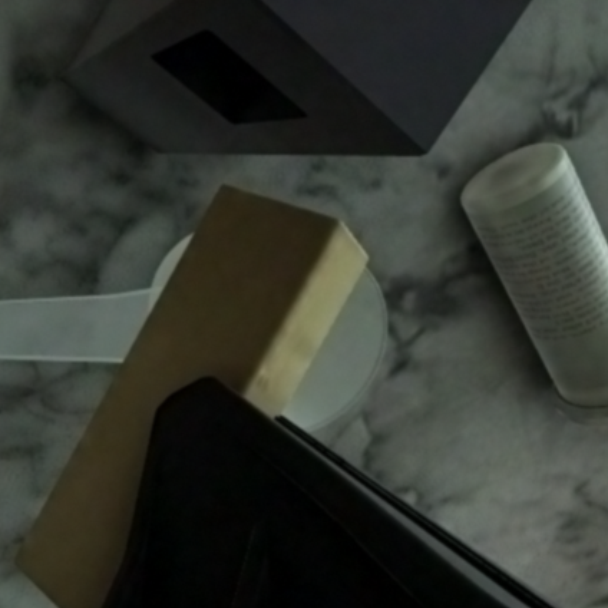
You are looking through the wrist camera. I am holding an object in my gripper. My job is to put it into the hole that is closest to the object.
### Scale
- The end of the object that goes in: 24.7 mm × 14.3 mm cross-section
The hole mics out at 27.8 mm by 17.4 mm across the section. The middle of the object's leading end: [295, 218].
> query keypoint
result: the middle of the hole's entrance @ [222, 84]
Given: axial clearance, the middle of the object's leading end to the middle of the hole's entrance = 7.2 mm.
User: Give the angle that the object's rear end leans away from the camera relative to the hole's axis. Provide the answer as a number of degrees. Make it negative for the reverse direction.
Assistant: -5
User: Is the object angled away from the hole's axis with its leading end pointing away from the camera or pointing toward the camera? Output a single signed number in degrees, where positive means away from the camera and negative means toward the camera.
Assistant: +5
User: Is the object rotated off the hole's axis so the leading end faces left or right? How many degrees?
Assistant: left, 4 degrees
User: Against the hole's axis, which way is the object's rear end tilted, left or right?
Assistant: right
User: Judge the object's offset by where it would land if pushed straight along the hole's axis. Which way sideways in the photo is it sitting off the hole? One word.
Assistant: right
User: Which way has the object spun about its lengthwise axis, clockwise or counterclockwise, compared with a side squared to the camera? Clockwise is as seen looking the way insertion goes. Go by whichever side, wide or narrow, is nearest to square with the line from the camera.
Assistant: counterclockwise
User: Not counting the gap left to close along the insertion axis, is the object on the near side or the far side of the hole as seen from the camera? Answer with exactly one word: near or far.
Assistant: far
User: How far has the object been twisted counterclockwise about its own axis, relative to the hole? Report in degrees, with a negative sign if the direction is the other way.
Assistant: -29
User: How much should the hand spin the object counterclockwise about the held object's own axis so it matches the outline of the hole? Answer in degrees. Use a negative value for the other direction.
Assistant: +29
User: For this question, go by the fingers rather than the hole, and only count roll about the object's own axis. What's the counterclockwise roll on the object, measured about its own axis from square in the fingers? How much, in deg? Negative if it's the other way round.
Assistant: -19
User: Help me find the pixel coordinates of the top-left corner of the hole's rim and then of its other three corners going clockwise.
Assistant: [148, 56], [207, 28], [310, 117], [232, 124]
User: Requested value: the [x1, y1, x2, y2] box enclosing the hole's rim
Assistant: [148, 28, 310, 124]
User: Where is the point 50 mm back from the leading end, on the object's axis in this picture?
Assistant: [149, 479]
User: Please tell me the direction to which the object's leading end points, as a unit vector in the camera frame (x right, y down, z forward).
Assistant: [0.48, -0.87, -0.04]
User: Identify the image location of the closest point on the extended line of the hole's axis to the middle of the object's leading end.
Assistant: [194, 128]
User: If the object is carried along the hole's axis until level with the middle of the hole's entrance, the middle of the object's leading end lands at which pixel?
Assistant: [319, 181]
